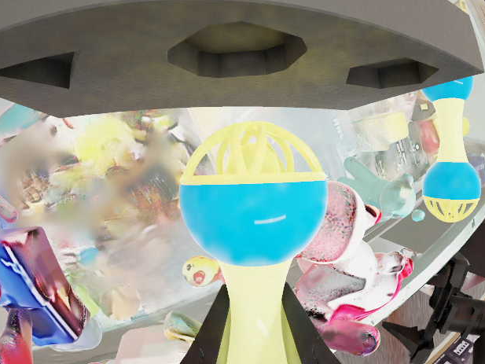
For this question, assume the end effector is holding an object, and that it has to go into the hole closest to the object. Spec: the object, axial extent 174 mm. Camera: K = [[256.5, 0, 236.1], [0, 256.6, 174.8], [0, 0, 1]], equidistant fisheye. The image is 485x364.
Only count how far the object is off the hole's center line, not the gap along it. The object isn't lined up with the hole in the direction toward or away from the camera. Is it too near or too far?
Too far

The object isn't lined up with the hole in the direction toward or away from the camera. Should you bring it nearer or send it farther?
Nearer

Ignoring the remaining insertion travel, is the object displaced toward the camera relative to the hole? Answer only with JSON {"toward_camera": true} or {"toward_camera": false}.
{"toward_camera": false}

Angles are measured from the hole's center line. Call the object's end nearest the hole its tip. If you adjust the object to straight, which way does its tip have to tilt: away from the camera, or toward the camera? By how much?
Toward the camera, 4.1 degrees

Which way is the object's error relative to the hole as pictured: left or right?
Right
